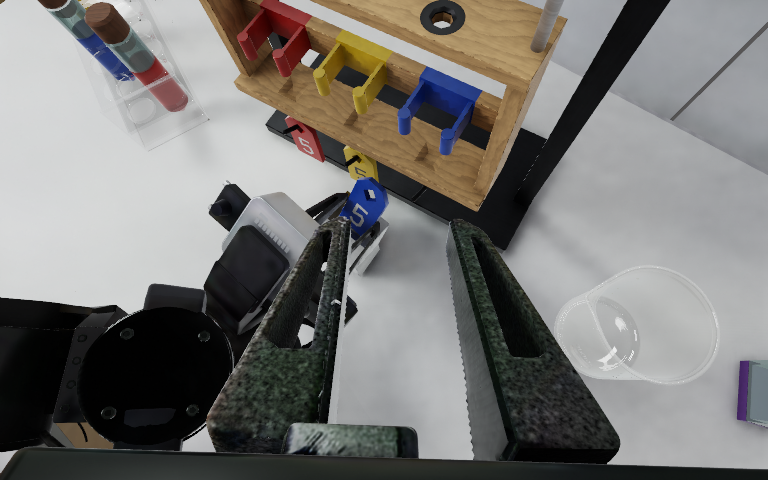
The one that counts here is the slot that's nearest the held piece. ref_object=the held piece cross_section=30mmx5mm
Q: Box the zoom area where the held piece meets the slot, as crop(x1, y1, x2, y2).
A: crop(310, 180, 410, 280)
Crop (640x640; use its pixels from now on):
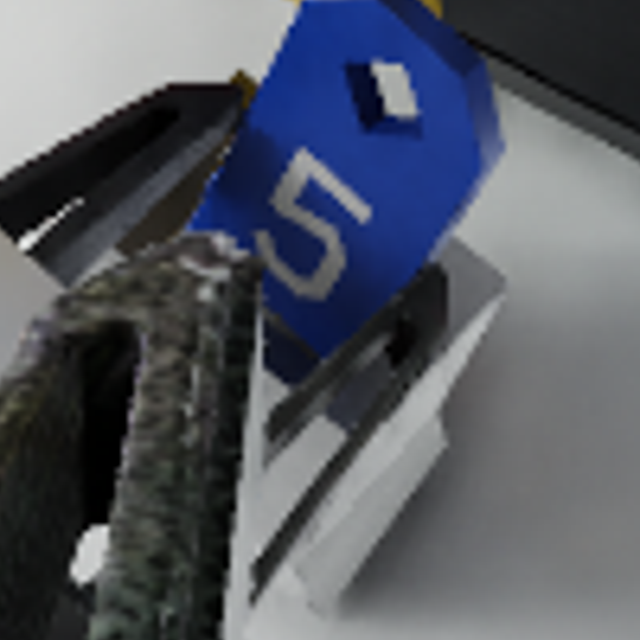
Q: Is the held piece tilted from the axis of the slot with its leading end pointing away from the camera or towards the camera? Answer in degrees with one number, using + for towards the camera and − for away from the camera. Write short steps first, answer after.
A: If it were straight, the held piece would be seen about 33° from end-on
It's seen about 39° from end-on
Its rear end leans 39 - 33 = 6° away from the camera, so its leading end points towards the camera
Answer: 6
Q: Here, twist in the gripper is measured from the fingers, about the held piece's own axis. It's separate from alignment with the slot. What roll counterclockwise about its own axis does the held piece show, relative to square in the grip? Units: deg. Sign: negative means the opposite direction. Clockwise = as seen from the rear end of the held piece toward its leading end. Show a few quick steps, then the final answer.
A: Across its leading end, its midline runs from (197, 222) to (358, 373)
Square in the fingers, that would run from (196, 223) to (359, 372)
So it's rolled about 1° clockwise
Answer: -1
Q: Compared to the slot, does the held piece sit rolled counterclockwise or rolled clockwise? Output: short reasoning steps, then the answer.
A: Across its leading end, its midline runs from (197, 222) to (358, 373)
Matched to the slot, that would run from (191, 226) to (363, 368)
So it's rolled about 5° clockwise
Answer: clockwise
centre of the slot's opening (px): (271, 299)
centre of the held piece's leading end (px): (277, 297)
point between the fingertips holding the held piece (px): (335, 202)
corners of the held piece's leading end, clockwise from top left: (185, 231), (209, 213), (369, 363), (347, 383)
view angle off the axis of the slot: 33°
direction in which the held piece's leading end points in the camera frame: [-0.37, 0.52, 0.77]
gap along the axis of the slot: 0.8 mm
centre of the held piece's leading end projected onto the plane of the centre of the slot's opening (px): (276, 300)
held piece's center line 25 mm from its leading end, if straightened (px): (322, 198)
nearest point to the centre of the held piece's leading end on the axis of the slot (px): (273, 296)
